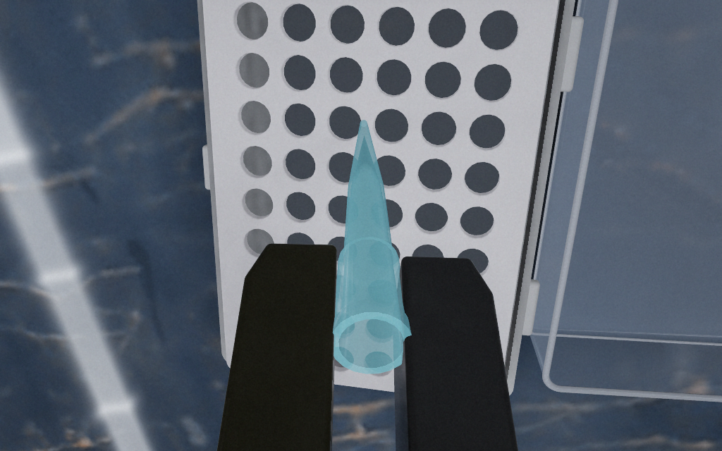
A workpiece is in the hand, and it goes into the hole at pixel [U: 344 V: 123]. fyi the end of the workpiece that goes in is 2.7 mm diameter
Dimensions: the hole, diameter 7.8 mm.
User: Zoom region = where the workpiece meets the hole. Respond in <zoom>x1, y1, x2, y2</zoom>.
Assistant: <zoom>310, 80, 430, 200</zoom>
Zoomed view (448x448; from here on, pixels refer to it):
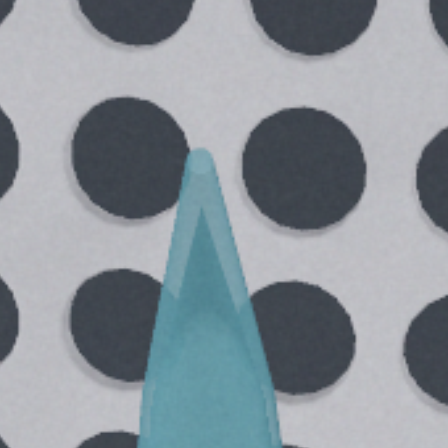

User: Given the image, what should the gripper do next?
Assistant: Tilt the workpiece's tail end 10 deg to the left and 10 deg toward the top of the picture, pivoting on its leading end. Shift the workpiece 5 mm to the left. Then guide it straight in.

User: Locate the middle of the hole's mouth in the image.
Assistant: [127, 162]

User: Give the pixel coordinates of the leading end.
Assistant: [199, 161]

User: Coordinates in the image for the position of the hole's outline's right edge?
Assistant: [190, 164]

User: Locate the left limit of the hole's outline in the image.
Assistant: [63, 160]

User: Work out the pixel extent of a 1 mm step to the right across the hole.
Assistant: 16.3

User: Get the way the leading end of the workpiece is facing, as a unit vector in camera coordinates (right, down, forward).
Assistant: [-0.01, -0.51, 0.86]

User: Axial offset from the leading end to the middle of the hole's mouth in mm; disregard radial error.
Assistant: 3 mm

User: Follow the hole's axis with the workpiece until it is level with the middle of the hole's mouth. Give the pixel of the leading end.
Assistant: [207, 152]

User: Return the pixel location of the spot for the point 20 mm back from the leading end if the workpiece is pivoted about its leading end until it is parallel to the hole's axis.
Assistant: [136, 234]

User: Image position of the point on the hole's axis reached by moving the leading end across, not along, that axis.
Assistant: [118, 170]
